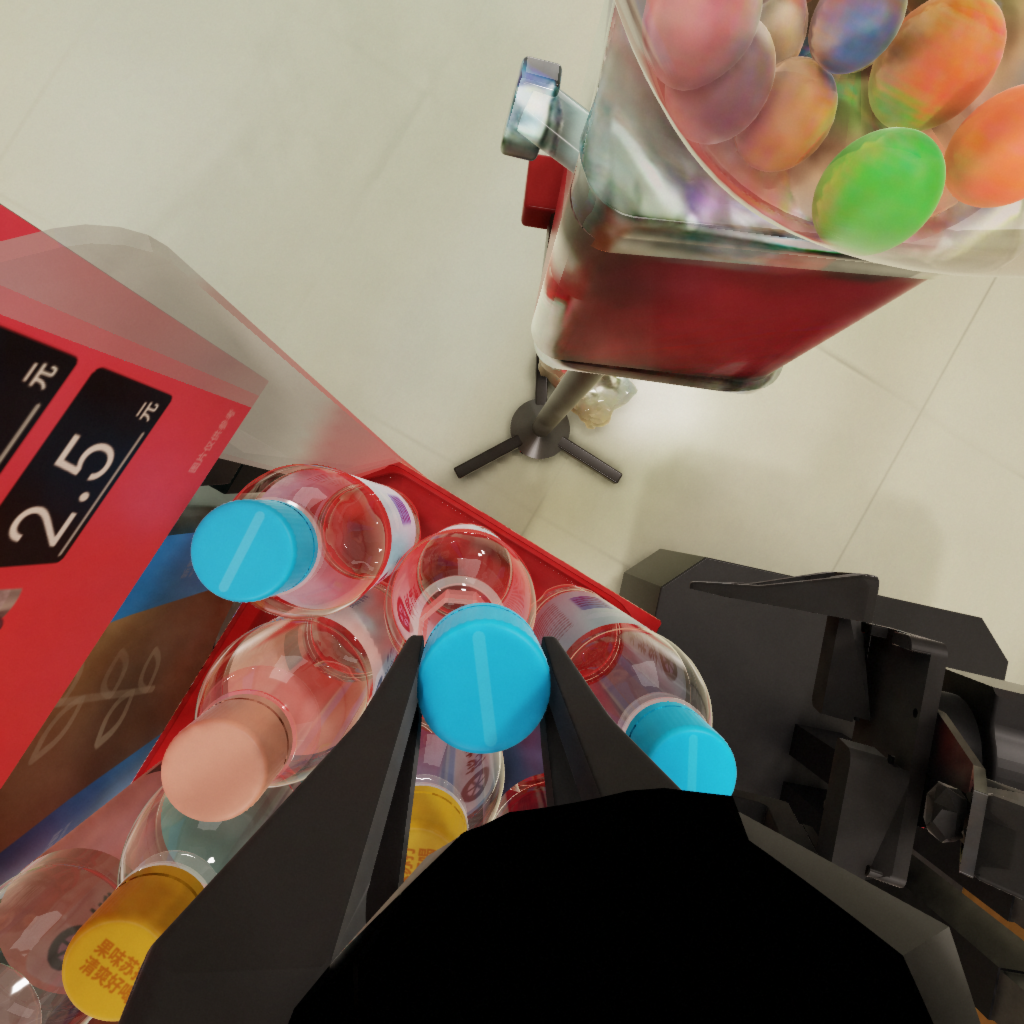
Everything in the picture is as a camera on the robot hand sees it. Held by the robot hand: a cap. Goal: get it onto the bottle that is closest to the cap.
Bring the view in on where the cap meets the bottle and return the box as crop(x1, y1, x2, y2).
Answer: crop(360, 610, 550, 800)
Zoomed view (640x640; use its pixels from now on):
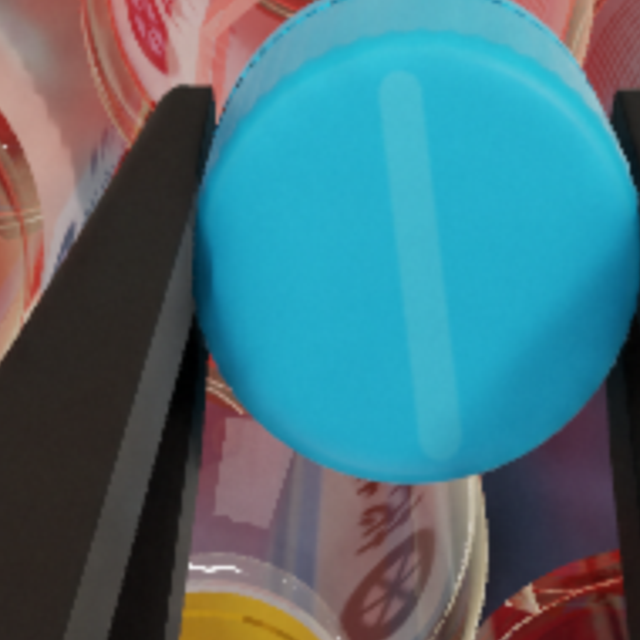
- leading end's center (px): [411, 175]
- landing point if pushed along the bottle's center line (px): [407, 103]
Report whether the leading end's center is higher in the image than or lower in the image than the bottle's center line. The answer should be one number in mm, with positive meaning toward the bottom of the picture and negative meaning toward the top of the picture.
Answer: 1
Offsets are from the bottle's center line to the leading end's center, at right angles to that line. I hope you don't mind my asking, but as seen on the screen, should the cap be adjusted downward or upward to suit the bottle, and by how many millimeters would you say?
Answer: Upward, 1 mm
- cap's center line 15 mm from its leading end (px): [417, 238]
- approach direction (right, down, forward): [-0.07, 0.00, 1.00]
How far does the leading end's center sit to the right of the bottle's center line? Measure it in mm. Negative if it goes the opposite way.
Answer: 7
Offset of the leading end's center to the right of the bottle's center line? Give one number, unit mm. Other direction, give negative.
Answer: 7
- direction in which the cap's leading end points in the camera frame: [-0.08, 0.01, 1.00]
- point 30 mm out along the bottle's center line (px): [313, 193]
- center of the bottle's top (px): [326, 93]
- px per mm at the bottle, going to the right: 11.7
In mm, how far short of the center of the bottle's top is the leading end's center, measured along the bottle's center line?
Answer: Unclear when looking along the axis: about 10 to 27 mm. A look from the side would help.
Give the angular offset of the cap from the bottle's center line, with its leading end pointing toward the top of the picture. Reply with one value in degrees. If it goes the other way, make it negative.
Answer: 0
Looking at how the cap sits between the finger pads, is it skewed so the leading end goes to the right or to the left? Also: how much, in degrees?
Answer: 0 degrees
